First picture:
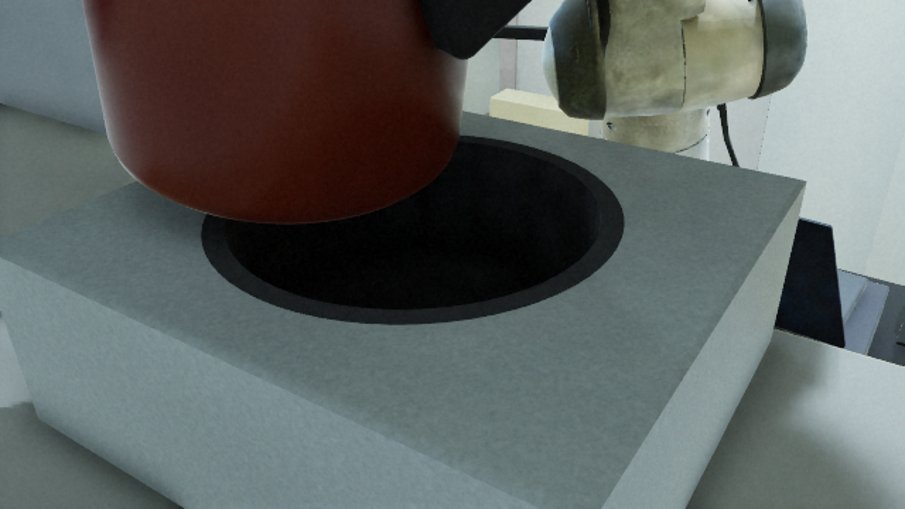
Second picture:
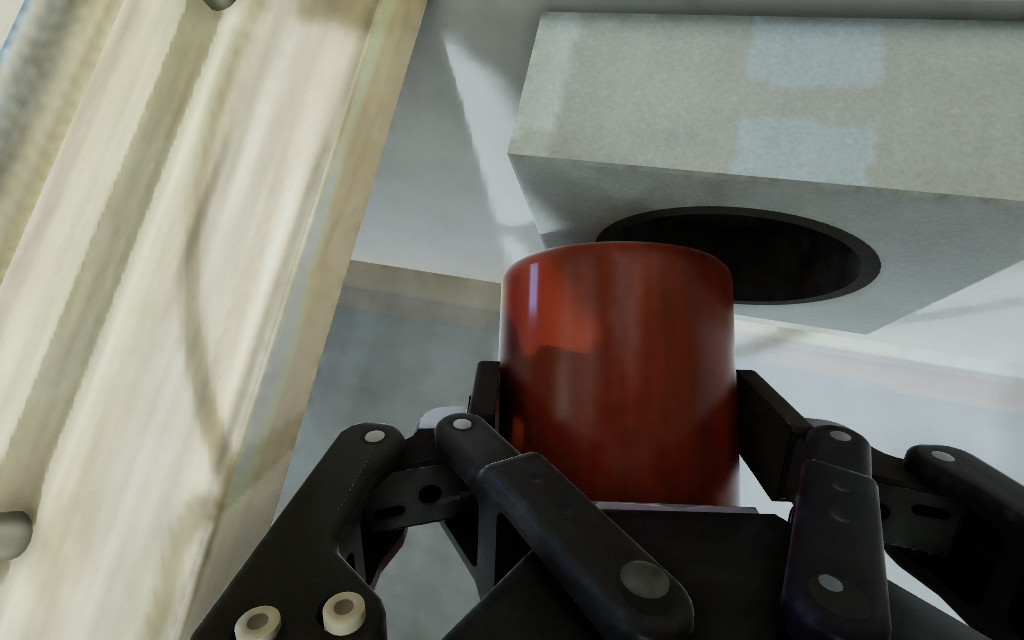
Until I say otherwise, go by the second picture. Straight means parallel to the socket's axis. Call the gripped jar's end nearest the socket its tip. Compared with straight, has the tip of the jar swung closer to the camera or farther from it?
closer

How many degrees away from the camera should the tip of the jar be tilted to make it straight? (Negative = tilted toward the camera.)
3.8°

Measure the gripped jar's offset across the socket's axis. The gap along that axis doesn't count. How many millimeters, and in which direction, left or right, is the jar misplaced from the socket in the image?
33.5 mm, left

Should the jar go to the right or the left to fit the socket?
It should go to the right.

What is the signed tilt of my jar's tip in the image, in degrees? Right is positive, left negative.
-9.9°
